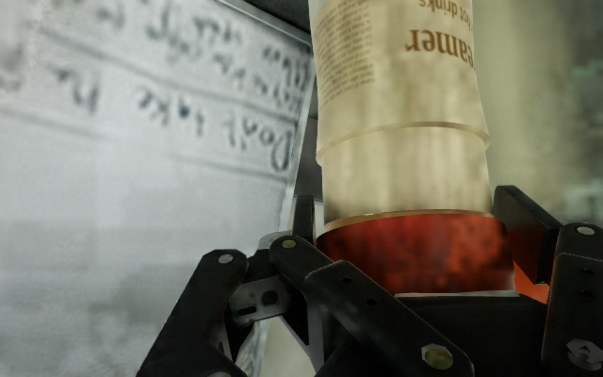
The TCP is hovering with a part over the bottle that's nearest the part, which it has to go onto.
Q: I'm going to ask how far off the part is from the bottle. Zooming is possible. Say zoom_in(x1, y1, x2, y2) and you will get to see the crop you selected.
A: zoom_in(240, 27, 590, 377)
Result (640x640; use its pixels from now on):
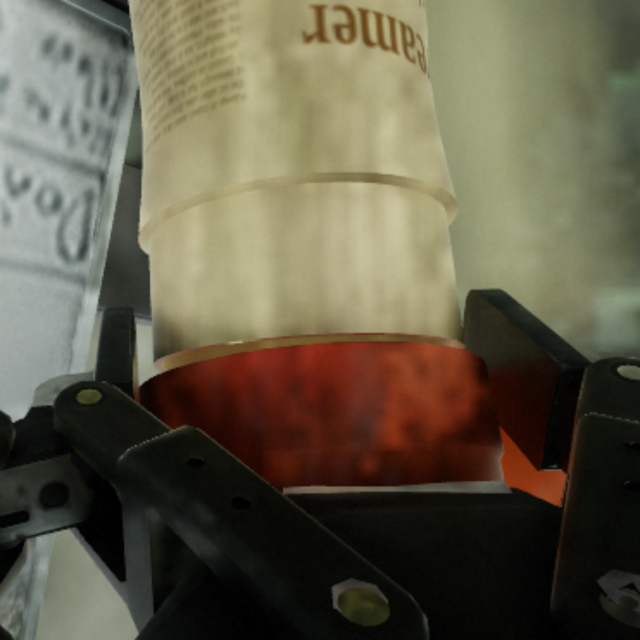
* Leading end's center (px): [301, 385]
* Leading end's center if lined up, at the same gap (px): [301, 386]

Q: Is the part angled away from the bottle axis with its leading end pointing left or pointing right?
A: Left

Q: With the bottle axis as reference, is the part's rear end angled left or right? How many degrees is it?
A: Right, 2 degrees
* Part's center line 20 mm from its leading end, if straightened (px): [310, 477]
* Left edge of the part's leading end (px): [137, 398]
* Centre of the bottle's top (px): [299, 361]
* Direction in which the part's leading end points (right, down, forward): [-0.03, -0.94, 0.33]

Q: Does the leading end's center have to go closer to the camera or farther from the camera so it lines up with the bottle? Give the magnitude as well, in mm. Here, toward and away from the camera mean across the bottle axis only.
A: Hard to tell from this view: somewhere between 1.0 mm closer and 12.0 mm farther. I'd look again from closer, or from another side.

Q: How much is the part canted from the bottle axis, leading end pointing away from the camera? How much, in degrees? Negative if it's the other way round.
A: 5

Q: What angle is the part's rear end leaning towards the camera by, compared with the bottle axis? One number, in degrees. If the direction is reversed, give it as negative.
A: 5
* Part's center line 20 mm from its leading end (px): [312, 477]
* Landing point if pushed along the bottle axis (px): [299, 359]
